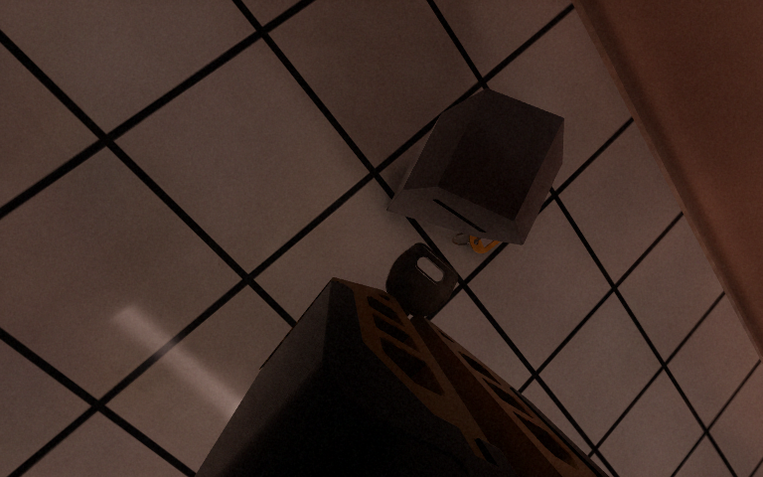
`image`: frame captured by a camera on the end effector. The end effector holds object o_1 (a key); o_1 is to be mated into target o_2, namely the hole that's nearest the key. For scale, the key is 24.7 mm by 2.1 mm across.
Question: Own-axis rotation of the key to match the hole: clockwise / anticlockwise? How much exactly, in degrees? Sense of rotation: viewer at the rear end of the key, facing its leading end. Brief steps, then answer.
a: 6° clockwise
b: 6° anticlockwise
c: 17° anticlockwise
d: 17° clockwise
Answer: Across its leading end, its midline runs from (419, 239) to (460, 274)
Matched to the hole, that would run from (422, 240) to (456, 272)
So it's rolled about 17° anticlockwise
Answer: d
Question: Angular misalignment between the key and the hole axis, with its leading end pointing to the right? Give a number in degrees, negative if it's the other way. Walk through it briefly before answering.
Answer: Leading end at (440, 257)
20 mm back along its center line: (406, 298)
If it were straight, that would be at (416, 305)
The difference has a component of 11.9 px to the left
At about 2.76 px/mm, that's 11.9 / 2.76 = 4.3 mm
Its rear end leans asin(4.3 / 20) = 12° that way, so its leading end points to the right
Answer: 12
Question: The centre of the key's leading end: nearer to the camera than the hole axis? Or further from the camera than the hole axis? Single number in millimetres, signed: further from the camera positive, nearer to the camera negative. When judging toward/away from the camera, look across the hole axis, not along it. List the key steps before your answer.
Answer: Leading end at (440, 257), hole at (460, 216)
Gap along the axis ≈ 17.4 mm
Pushed straight in, it lands at (460, 216)
Its miss has a component of 0.3 px nearer to the camera
Scale that way ≈ 0.68 px/mm
Offset = 0.3 / 0.68 = 0.4 mm
Answer: -0.4
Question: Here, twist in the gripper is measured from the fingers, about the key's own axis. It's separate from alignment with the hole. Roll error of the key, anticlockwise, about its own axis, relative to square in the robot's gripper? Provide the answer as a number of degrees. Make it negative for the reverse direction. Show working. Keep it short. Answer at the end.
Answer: Across its leading end, its midline runs from (419, 239) to (460, 274)
Square in the fingers, that would run from (421, 240) to (458, 274)
So it's rolled about 9° anticlockwise
Answer: 9
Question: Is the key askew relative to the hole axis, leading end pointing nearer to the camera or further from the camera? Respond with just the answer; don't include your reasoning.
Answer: Further
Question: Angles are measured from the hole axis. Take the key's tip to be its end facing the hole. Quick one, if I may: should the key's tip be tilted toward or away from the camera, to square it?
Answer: Toward
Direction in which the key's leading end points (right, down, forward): [0.64, -0.76, 0.06]
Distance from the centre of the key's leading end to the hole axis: 0.4 mm
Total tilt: 13°
